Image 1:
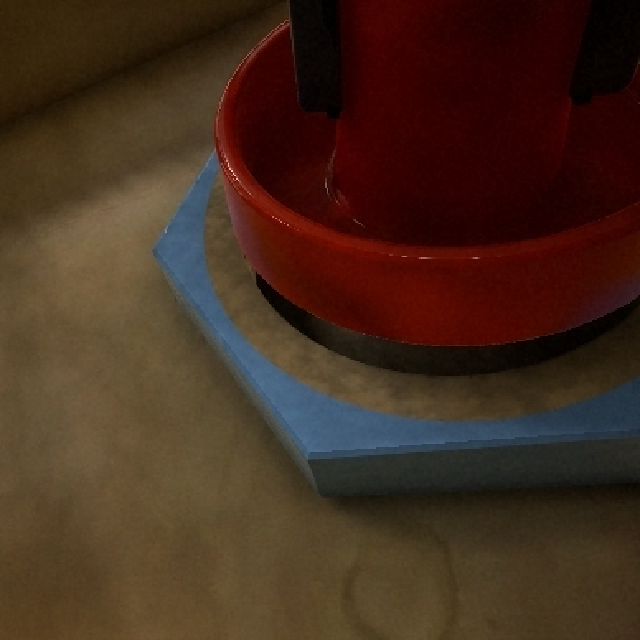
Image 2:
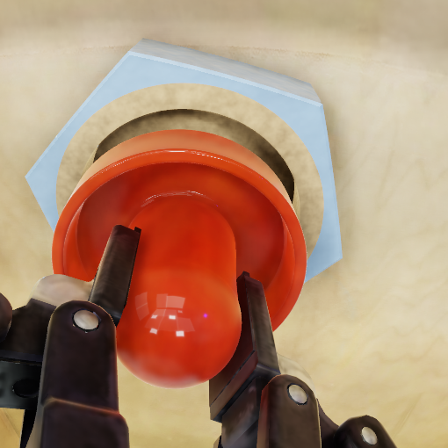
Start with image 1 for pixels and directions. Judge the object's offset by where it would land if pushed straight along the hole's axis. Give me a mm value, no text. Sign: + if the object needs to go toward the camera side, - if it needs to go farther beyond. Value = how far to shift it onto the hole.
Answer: -3.3
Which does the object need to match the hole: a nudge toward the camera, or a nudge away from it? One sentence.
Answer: It needs a nudge away from the camera.
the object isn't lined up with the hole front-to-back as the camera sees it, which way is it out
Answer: forward, toward the camera
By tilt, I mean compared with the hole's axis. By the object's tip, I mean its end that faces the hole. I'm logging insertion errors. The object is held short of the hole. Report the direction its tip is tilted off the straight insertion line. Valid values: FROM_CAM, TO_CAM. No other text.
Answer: TO_CAM
